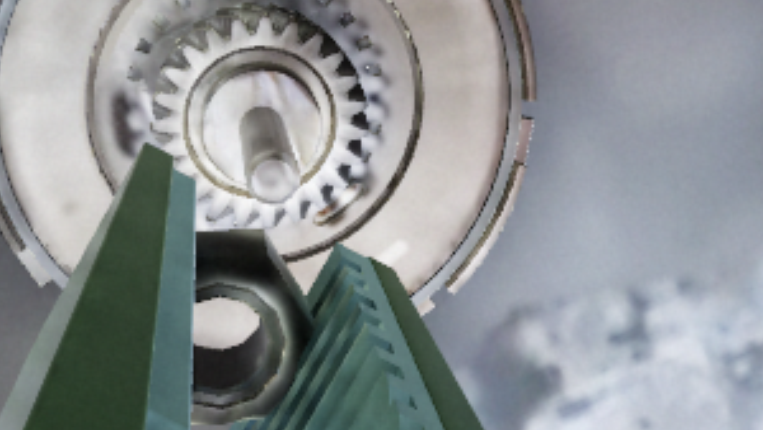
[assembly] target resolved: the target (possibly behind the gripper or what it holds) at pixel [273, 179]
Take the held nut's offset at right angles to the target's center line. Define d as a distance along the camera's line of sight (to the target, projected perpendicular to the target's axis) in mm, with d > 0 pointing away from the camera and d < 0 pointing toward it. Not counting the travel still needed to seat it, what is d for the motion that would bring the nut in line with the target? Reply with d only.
3.8
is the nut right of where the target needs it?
no
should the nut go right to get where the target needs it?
yes
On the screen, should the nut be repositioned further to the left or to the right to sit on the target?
It should be repositioned further to the right.
